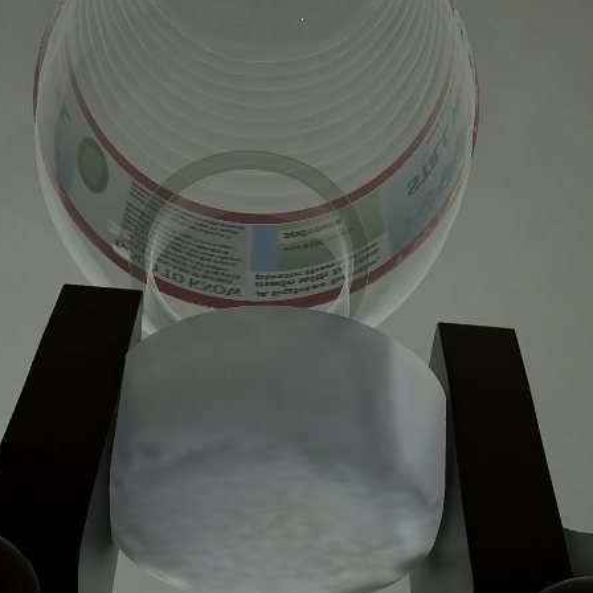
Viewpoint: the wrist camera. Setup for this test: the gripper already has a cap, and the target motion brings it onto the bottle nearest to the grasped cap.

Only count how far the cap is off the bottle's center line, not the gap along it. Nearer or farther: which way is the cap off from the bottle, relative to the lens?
Nearer
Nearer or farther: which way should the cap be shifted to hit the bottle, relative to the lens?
Farther
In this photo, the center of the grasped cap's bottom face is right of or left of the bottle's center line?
right
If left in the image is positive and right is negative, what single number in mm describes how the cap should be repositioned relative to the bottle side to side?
+3 mm
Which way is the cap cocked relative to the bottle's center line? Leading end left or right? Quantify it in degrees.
2° right
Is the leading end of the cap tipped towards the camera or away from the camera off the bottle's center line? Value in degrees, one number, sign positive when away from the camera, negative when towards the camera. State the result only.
-22
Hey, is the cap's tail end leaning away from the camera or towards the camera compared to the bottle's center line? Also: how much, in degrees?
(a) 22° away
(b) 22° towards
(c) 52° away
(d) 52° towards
a
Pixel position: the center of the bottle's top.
[247, 306]
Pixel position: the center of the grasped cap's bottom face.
[277, 410]
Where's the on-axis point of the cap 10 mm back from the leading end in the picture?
[270, 513]
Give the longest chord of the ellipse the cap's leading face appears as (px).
341
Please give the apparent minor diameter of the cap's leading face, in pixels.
199
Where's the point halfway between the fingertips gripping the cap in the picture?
[275, 393]
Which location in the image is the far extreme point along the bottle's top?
[244, 394]
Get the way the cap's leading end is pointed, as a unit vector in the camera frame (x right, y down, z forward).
[0.05, -0.78, 0.62]
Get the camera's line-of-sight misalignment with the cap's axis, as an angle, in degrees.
54
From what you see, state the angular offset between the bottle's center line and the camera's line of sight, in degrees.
28
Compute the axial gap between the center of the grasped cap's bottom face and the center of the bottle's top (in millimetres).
36
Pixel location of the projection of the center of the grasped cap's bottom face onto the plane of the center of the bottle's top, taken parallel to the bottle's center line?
[279, 228]
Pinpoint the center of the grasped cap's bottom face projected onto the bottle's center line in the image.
[236, 501]
